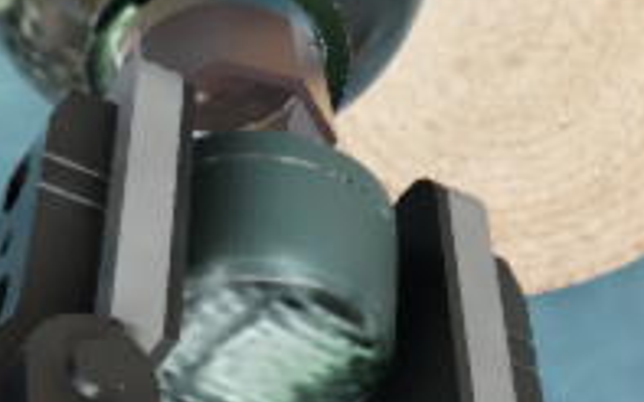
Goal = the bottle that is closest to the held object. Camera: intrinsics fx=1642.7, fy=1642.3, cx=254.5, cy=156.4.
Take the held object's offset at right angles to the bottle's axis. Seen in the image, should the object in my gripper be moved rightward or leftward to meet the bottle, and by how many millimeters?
Leftward, 2.4 mm
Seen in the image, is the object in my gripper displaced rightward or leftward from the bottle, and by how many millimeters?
Rightward, 2.4 mm
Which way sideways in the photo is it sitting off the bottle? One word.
right
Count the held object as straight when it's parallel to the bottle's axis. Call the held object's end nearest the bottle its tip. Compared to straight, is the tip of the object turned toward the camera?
Yes
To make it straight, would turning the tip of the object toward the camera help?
No
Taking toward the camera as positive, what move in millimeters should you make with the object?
3.7 mm
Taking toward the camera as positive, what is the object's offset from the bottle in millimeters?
-3.7 mm
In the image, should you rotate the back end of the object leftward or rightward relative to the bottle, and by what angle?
Rightward, 10°
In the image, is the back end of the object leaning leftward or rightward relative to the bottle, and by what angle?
Leftward, 10°
